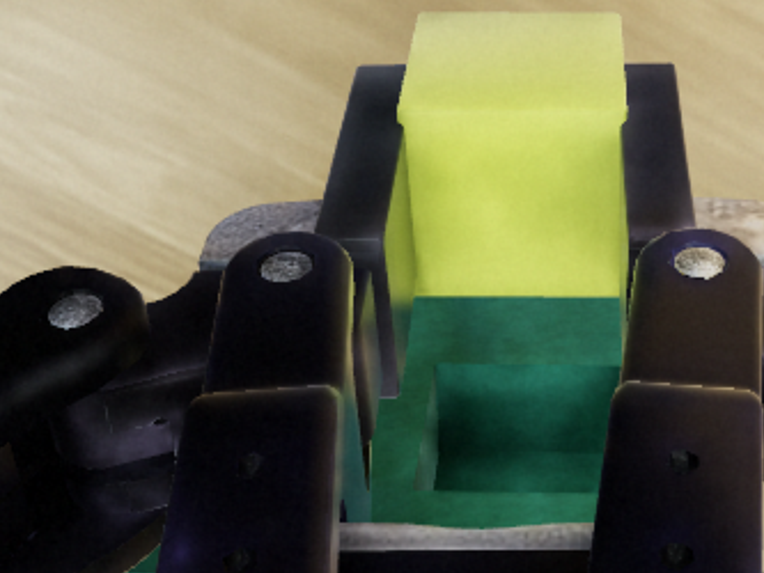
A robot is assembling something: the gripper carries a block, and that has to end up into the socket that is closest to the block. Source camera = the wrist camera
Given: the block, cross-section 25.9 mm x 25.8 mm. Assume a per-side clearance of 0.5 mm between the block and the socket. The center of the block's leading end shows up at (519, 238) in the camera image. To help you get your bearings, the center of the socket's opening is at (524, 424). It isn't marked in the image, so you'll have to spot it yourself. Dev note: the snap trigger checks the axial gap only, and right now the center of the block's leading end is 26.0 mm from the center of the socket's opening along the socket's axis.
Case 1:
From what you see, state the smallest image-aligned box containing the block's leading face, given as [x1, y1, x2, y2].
[408, 184, 622, 299]
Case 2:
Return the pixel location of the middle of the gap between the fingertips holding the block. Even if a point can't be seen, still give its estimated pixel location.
(517, 131)
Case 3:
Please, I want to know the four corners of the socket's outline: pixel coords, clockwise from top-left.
(435, 363), (624, 365), (626, 494), (412, 490)
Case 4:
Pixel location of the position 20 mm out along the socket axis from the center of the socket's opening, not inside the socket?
(523, 299)
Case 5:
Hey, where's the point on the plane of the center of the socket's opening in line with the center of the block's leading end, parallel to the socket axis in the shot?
(521, 401)
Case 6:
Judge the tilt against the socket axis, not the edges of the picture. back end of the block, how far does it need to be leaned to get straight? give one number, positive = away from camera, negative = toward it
+3°
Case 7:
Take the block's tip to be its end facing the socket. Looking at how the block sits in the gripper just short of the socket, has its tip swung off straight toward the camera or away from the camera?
Its tip has swung 3° away from the camera.
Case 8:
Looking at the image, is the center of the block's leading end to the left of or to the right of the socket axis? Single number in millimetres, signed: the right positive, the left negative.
-0.4
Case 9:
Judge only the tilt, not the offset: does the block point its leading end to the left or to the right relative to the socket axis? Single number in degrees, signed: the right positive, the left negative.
0
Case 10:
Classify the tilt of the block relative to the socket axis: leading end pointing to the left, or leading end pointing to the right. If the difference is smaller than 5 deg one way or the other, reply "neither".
neither
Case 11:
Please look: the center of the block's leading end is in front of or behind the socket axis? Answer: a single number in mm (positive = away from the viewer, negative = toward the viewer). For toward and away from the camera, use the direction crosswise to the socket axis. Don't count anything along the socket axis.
5.0
